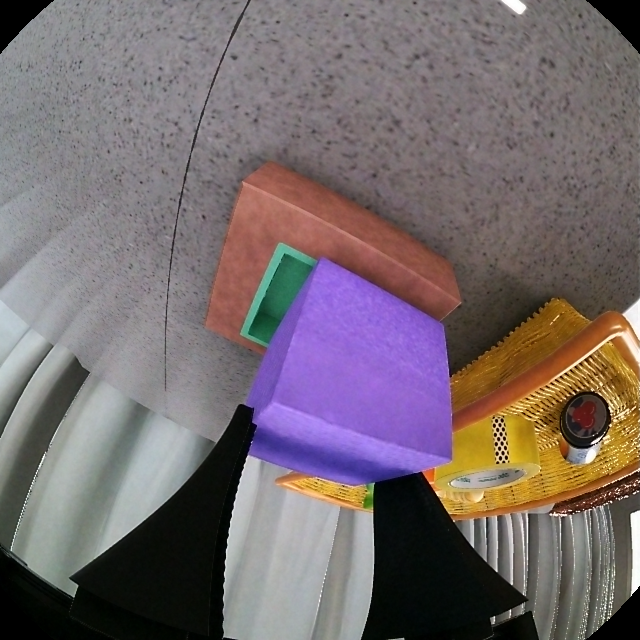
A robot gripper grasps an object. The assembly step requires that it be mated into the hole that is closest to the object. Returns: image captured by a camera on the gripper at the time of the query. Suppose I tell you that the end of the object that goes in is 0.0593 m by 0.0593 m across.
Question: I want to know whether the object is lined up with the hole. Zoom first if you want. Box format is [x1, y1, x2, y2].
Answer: [210, 150, 560, 500]
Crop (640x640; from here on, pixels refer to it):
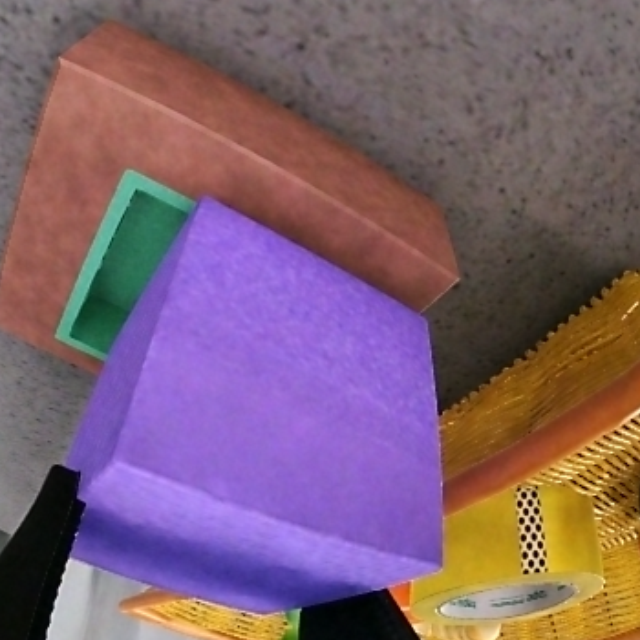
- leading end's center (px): (257, 332)
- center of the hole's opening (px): (200, 323)
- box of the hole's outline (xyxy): [67, 186, 364, 415]
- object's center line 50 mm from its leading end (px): (223, 523)
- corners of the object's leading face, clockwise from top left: (202, 191), (427, 316), (291, 423), (112, 344)
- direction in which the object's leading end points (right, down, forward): [0.19, -0.71, 0.68]
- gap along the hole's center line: 3.6 mm
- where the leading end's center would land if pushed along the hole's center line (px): (259, 322)
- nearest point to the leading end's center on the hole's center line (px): (197, 333)
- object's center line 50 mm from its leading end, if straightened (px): (222, 522)

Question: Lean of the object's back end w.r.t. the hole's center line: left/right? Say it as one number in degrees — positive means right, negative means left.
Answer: 0

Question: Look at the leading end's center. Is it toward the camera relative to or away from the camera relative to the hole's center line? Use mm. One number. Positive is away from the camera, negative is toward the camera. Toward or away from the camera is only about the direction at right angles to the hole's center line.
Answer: -5.3

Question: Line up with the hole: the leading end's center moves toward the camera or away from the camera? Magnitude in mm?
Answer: away, 5.3 mm

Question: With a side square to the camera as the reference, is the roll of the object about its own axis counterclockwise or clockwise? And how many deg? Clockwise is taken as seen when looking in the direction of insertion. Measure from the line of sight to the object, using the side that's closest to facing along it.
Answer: clockwise, 24 degrees
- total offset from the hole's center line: 15.6 mm
